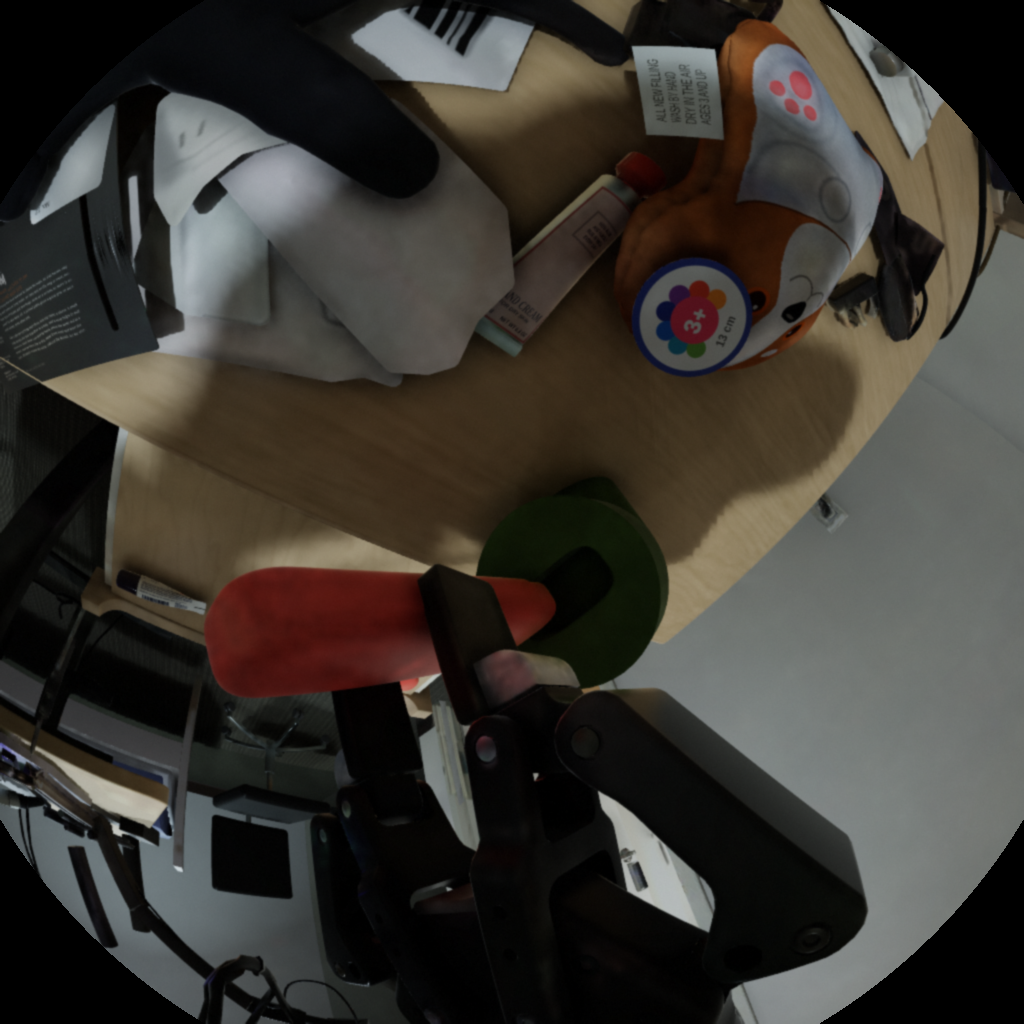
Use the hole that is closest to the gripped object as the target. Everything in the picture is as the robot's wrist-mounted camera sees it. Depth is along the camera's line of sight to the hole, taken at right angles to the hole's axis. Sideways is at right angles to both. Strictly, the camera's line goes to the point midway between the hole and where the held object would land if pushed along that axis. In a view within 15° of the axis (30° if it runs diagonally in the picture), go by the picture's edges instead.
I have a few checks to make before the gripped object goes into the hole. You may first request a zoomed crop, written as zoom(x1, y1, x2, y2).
zoom(100, 420, 660, 980)
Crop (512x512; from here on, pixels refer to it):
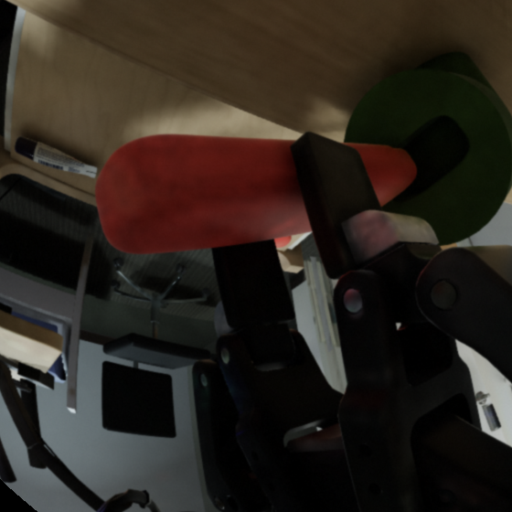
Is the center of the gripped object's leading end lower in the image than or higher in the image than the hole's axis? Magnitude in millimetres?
Lower, 2.1 mm
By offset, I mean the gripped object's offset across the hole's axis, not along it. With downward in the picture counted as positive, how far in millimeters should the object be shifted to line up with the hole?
-2.1 mm
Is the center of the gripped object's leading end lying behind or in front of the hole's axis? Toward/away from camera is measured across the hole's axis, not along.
Behind
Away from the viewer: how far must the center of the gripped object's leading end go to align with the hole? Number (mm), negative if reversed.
-21.1
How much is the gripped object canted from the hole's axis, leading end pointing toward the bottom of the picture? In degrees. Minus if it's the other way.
9
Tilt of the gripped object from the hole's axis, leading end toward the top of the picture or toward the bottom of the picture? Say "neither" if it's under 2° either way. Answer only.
Down
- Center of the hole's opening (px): (420, 160)
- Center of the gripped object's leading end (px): (377, 185)
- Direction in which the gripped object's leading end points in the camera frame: [0.48, 0.18, 0.86]
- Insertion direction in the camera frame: [0.47, 0.03, 0.88]
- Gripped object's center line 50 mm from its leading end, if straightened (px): (305, 215)
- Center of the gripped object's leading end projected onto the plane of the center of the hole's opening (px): (382, 182)
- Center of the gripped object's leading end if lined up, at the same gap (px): (415, 162)
